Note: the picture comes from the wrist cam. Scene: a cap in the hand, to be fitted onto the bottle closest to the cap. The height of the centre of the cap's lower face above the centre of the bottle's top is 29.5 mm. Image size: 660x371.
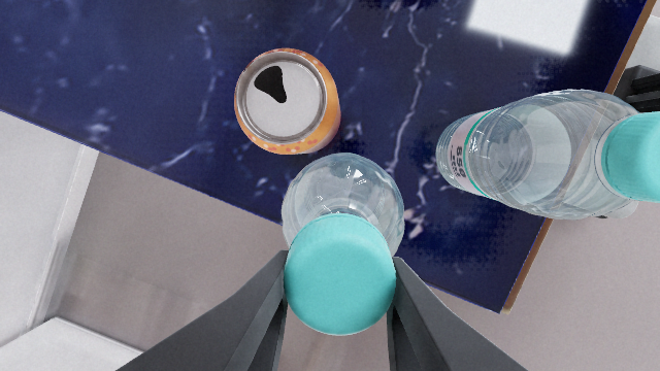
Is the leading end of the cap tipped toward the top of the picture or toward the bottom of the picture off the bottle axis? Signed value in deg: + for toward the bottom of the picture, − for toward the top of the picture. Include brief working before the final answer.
Leading end at (339, 262)
10 mm back along its center line: (339, 276)
If it were straight, that would be at (338, 272)
The difference has a component of 3.9 px toward the bottom of the picture
At about 3.47 px/mm, that's 3.9 / 3.47 = 1.1 mm
Its tail end leans asin(1.1 / 10) = 6° that way, so its leading end points toward the top of the picture
So: -6

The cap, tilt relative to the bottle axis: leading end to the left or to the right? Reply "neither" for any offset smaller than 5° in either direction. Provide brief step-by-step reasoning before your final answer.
Leading end at (339, 262)
10 mm back along its center line: (339, 276)
If it were straight, that would be at (338, 272)
The difference has a component of 1.1 px to the right
At about 3.57 px/mm, that's 1.1 / 3.57 = 0.3 mm
Its tail end leans asin(0.3 / 10) = 2° that way, so its leading end points to the left
So: neither

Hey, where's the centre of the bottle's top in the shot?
(340, 239)

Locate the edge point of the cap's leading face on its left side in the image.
(287, 261)

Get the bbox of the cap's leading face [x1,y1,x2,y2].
[288, 213, 390, 308]

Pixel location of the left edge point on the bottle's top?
(299, 238)

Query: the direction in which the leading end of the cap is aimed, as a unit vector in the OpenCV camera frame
[0.02, -0.20, 0.98]

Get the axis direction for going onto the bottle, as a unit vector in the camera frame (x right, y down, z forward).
[0.05, -0.09, 0.99]

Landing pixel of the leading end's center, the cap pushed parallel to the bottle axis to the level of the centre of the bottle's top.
(340, 239)
